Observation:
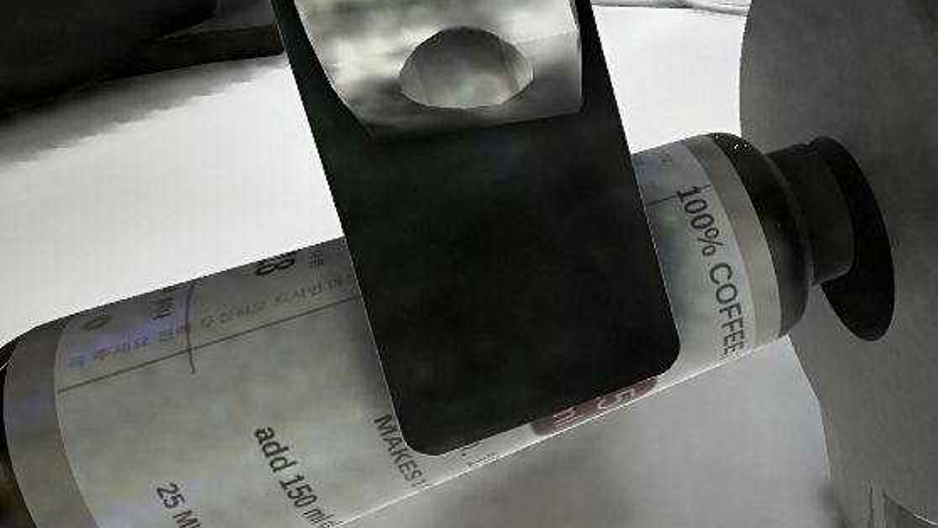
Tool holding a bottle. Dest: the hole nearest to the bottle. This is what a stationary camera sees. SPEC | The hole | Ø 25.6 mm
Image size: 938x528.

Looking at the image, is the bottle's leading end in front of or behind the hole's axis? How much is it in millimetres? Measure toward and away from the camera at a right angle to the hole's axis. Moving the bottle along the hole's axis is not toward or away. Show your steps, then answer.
Leading end at (818, 209), hole at (841, 239)
Gap along the axis ≈ 3.3 mm
Pushed straight in, it lands at (844, 203)
Its miss has a component of 11.7 px toward the viewer
Scale that way ≈ 3.22 px/mm
Offset = 11.7 / 3.22 = 3.6 mm
Final answer: In front, 3.6 mm
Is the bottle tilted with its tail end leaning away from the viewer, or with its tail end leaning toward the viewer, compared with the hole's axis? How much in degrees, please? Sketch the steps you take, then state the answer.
If it were straight, the bottle would be seen about 69° from end-on
It's seen about 68° from end-on
Its tail end leans 69 - 68 = 1° toward the viewer, so its leading end points away from the viewer
Final answer: Toward, 1°
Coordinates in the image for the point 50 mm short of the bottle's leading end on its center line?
(329, 382)
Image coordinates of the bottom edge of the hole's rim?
(869, 341)
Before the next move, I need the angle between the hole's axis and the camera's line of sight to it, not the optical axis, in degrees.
68°
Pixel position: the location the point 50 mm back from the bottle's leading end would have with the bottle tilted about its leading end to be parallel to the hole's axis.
(317, 339)
